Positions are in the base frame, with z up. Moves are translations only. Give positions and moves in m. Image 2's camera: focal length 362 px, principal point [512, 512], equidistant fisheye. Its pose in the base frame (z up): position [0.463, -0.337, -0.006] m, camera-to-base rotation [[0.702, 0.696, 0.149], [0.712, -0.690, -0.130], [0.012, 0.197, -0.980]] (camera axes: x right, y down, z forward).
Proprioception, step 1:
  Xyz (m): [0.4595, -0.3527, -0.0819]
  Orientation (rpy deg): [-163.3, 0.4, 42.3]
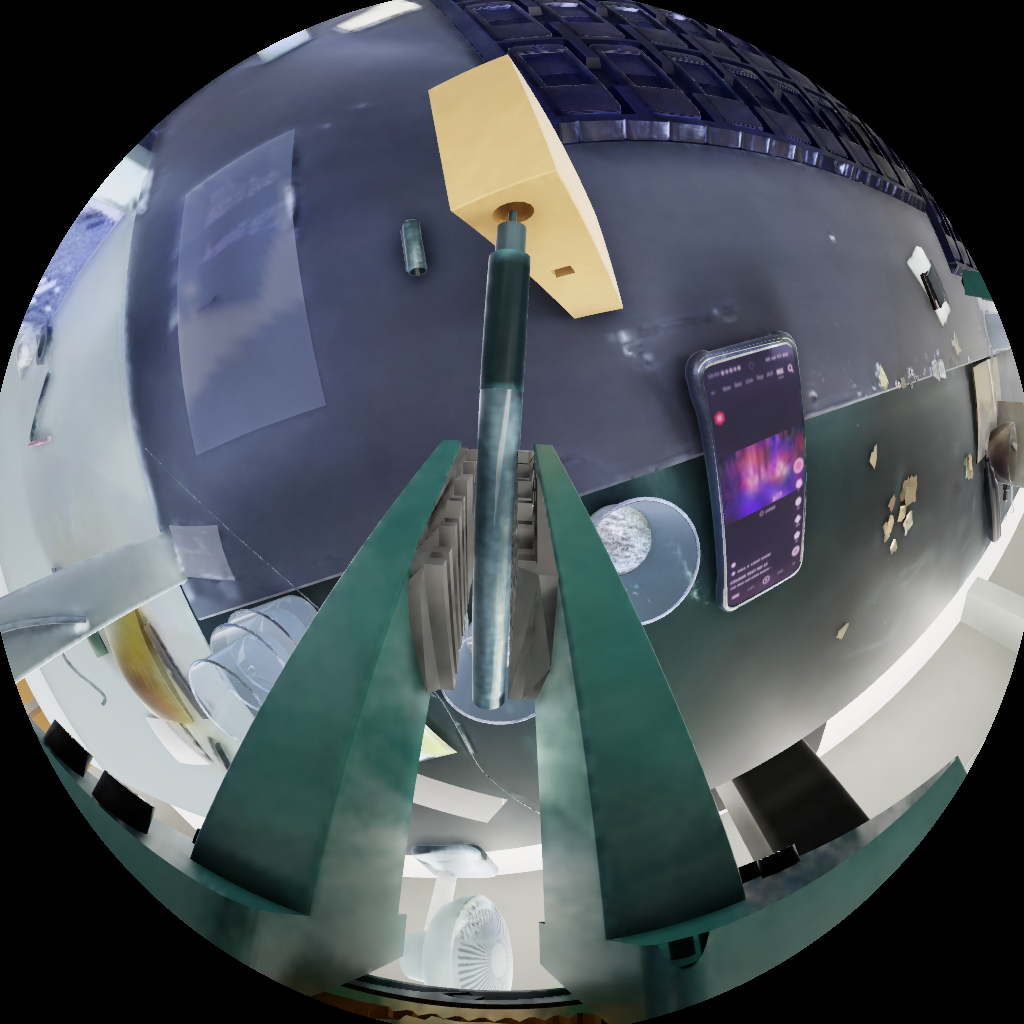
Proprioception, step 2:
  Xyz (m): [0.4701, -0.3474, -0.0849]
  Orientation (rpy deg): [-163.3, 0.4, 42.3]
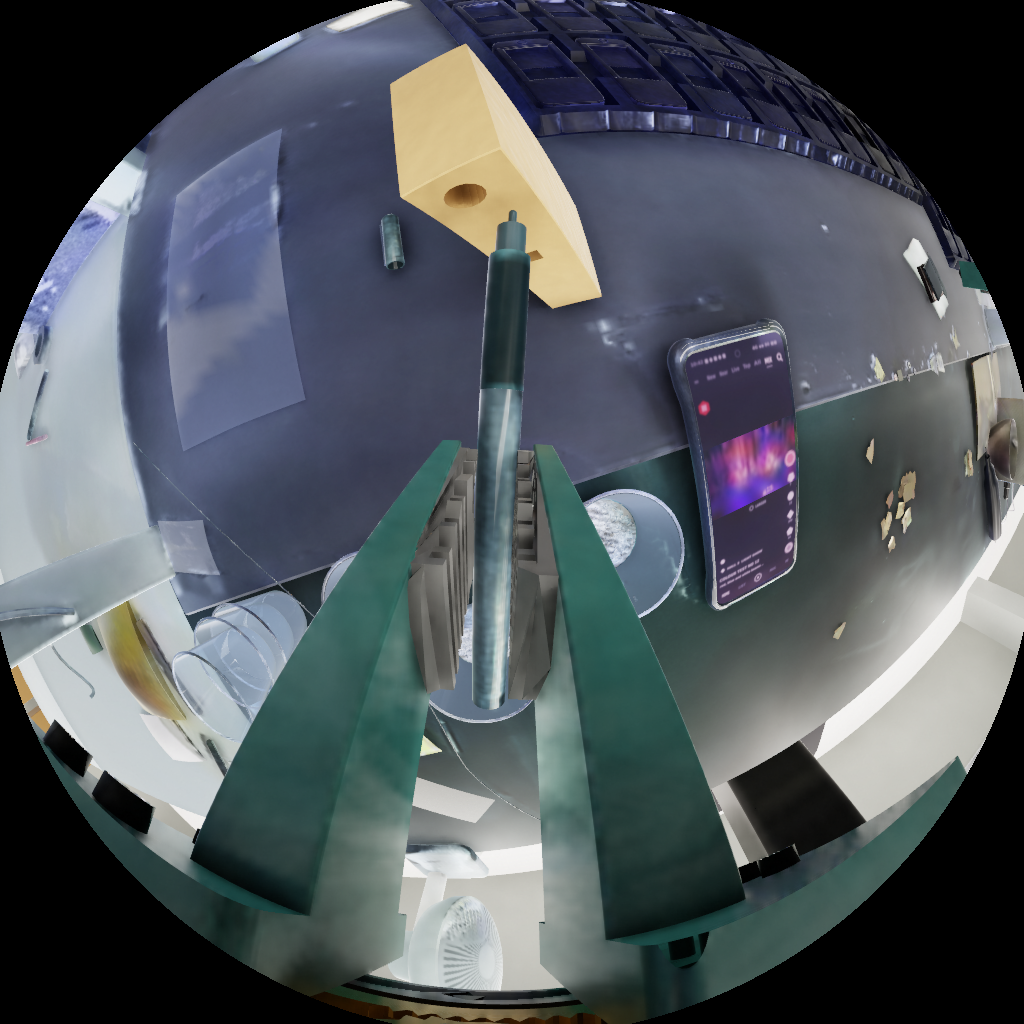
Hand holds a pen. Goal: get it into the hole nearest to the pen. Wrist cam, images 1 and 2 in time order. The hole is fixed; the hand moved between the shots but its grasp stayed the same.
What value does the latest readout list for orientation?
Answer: [-163.3, 0.4, 42.3]
